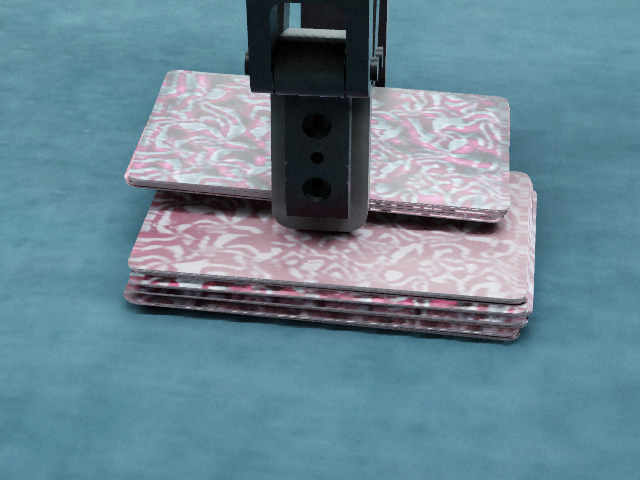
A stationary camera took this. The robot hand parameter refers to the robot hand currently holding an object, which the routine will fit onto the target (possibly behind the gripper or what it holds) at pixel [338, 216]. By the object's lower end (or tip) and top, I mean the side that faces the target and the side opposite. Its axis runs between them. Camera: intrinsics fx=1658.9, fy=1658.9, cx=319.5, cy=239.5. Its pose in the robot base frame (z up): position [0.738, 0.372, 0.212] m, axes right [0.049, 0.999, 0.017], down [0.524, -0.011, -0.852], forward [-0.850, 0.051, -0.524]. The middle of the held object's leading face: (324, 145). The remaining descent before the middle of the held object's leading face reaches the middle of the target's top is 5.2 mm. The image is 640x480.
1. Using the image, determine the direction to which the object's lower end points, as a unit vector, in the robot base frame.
[-0.01, -0.03, -1.00]

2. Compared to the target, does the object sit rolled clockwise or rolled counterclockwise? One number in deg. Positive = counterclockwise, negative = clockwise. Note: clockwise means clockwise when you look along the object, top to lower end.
1

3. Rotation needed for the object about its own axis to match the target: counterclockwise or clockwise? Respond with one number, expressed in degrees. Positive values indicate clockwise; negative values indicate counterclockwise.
1

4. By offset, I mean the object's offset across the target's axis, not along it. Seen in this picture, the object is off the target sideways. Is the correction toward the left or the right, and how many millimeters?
Toward the right, 3.7 mm

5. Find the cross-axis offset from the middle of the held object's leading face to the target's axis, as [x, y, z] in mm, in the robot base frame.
[25.8, 2.0, 0.0]

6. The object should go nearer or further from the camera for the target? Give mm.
Nearer, 25.6 mm.

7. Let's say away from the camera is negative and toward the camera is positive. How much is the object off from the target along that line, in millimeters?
-25.6 mm

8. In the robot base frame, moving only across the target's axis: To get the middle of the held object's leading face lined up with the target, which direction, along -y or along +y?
+y

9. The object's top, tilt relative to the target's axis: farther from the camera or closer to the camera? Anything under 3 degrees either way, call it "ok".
ok

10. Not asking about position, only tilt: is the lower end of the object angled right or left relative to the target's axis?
left

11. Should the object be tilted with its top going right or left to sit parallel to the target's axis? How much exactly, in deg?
2 degrees left

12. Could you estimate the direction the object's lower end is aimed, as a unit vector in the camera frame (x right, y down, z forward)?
[-0.05, 0.85, 0.53]

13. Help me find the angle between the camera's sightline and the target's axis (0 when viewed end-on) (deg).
59

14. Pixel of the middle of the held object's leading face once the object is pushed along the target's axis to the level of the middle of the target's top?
(324, 163)
